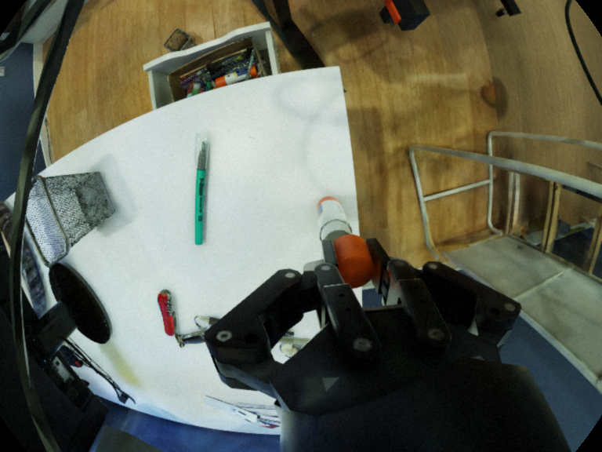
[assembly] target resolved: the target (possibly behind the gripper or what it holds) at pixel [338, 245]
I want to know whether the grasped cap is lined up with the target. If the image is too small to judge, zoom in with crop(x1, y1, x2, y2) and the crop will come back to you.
crop(290, 210, 390, 310)
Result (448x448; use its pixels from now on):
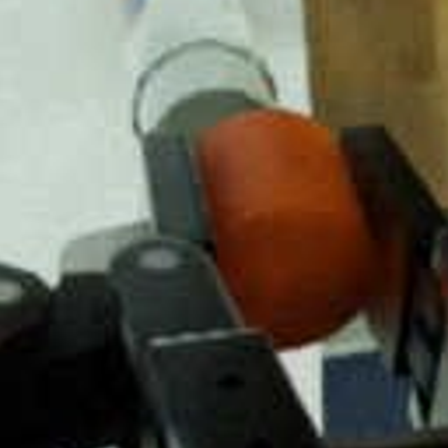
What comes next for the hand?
Swing the grasped cap's rear end 8° towards the camera, pivoting on its leading end. Move the grasped cap 5 mm left and 2 mm towards the camera. Then guide it straight on.
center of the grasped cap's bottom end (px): [259, 182]
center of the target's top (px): [217, 156]
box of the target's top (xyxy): [145, 88, 288, 221]
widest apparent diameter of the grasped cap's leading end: 173 px
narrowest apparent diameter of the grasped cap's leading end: 142 px
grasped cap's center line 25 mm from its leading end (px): [285, 283]
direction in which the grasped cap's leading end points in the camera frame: [0.01, -0.47, 0.88]
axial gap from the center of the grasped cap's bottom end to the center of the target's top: 9 mm
